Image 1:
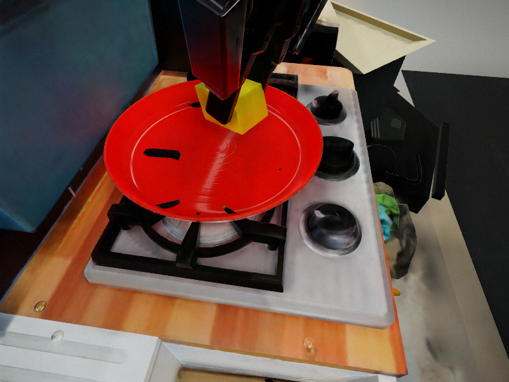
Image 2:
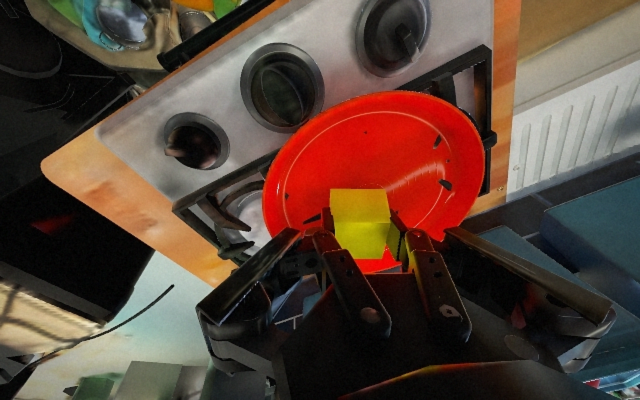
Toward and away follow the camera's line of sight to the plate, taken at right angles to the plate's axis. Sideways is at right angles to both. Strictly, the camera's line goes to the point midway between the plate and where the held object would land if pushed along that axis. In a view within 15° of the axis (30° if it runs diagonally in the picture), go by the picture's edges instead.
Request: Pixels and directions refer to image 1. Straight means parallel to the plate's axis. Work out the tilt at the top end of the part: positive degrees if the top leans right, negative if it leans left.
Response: +3°
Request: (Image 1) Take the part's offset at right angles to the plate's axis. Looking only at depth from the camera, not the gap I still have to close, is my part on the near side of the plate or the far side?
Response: It's on the far side.
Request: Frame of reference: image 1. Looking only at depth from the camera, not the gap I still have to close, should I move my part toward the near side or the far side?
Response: Toward the near side.
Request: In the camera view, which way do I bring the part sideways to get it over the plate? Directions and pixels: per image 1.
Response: To the left
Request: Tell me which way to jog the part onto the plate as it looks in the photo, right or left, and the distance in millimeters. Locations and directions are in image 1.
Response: Left, 18.7 millimeters
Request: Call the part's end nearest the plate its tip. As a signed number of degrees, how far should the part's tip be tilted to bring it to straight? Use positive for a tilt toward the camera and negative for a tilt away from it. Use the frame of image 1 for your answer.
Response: -5°
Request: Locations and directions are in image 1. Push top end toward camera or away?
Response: toward
